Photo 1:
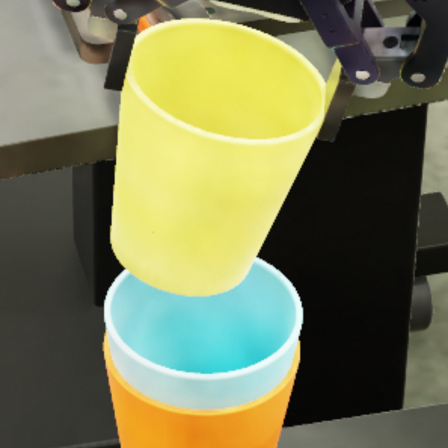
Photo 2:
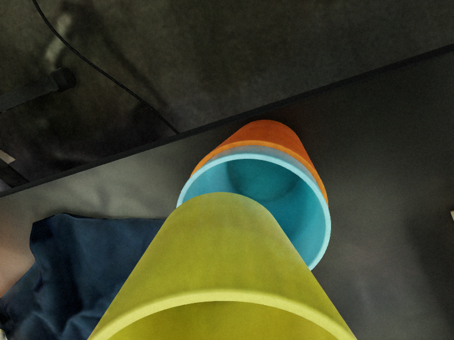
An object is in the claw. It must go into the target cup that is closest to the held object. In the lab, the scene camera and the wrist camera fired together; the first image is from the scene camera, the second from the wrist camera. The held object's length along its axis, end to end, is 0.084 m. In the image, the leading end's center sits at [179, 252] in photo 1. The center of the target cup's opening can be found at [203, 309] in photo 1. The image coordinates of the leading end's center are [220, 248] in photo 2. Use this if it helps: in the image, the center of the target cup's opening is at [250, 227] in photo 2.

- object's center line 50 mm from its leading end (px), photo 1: [207, 150]
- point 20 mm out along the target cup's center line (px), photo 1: [204, 271]
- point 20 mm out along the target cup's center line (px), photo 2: [245, 249]
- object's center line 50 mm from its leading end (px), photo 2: [221, 328]
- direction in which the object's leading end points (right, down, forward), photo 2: [-0.02, -0.33, 0.94]
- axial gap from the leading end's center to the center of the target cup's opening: 25 mm
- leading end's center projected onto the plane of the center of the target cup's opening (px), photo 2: [230, 219]
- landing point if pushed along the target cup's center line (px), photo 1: [178, 301]
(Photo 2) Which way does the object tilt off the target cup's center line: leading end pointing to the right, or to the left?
left
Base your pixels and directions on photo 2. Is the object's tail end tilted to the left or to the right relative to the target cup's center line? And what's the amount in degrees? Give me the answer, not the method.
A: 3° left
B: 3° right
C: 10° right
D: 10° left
C
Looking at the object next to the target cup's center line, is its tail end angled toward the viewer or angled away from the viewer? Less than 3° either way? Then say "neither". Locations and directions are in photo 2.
toward
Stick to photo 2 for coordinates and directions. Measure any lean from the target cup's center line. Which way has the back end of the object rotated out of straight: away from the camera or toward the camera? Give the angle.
Toward the camera, 6°
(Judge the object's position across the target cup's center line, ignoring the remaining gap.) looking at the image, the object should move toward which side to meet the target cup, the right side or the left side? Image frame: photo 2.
the right side
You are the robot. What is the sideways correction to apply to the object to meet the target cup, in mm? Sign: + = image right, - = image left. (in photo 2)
+11 mm
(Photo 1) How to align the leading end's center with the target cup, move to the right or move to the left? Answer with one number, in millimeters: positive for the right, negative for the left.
10
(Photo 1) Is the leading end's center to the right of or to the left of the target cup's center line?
left
